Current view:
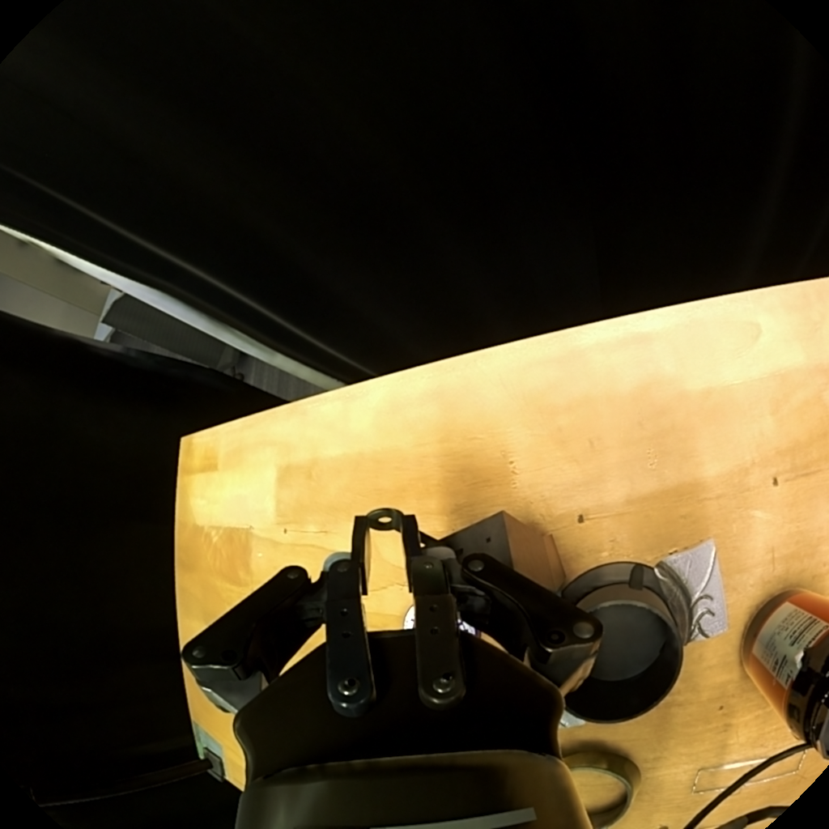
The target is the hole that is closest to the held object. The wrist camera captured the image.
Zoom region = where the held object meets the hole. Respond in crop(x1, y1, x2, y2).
crop(400, 500, 500, 600)
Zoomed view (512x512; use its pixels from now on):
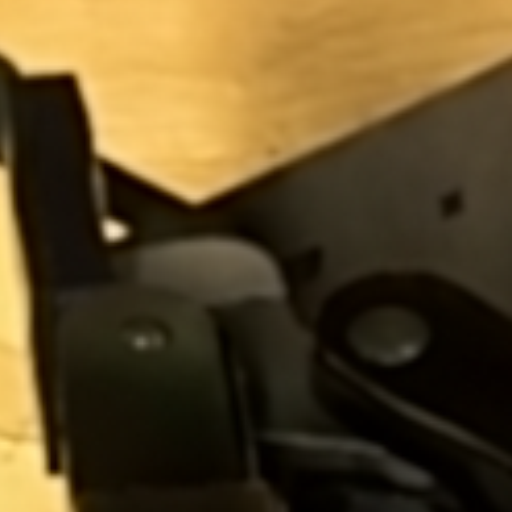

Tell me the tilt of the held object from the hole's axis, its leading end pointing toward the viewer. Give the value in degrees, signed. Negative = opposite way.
-0.9

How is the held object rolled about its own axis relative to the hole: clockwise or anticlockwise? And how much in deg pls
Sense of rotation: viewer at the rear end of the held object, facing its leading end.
anticlockwise, 4.4 deg

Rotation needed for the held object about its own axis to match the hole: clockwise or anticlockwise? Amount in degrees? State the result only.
clockwise, 4.4 deg

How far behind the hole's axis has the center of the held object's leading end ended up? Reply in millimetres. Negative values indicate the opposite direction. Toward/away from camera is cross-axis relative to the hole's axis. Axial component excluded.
6.4

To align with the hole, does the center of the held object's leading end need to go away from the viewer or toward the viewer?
toward

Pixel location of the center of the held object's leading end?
(214, 244)

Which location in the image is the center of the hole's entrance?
(285, 275)

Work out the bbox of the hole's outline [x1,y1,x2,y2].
[246, 246, 323, 303]

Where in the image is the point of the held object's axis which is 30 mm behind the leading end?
(28, 154)

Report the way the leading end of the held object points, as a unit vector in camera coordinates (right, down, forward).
[0.66, 0.52, 0.54]

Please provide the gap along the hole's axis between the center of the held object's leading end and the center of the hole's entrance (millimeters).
5.5 mm

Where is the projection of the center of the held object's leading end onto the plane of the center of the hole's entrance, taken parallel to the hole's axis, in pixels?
(245, 258)

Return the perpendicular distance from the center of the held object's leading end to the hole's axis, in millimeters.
6.4 mm
